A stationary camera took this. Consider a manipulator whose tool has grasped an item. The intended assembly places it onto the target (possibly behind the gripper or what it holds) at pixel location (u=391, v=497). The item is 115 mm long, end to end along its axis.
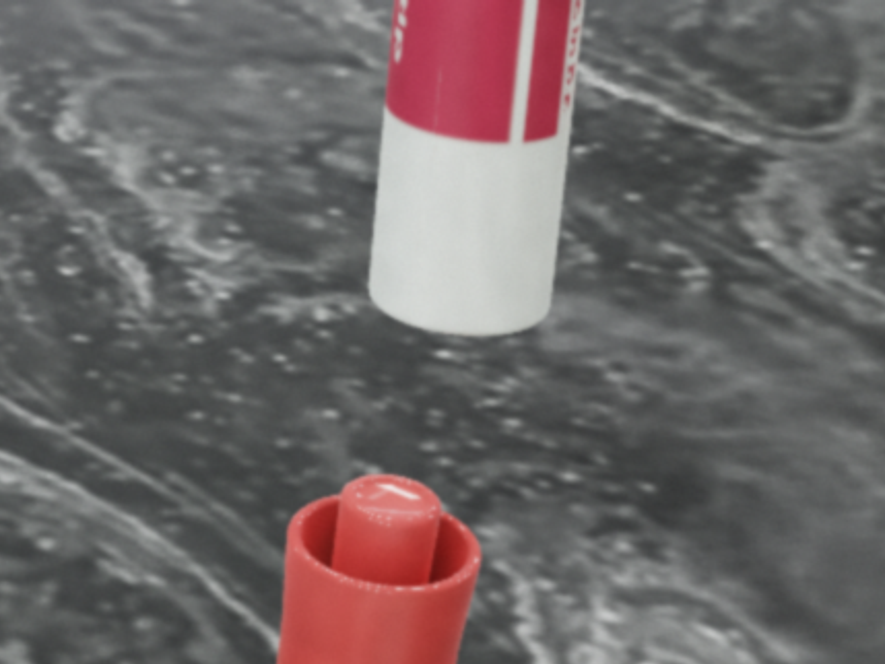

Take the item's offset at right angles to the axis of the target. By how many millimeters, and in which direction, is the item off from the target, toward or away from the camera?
1.2 mm toward the camera
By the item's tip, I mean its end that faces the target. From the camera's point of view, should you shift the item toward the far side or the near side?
The far side
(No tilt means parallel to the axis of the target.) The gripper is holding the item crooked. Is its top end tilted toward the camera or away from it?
away
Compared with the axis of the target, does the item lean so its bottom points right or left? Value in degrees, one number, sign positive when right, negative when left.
3
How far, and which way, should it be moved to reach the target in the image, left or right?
3.4 mm left
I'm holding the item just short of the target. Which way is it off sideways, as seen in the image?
Right.
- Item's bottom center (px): [458, 303]
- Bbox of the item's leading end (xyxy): [367, 269, 549, 338]
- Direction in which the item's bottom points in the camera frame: [-0.11, 0.90, 0.41]
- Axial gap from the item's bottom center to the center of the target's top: 22.1 mm
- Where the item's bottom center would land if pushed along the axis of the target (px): [425, 508]
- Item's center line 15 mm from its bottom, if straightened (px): [481, 159]
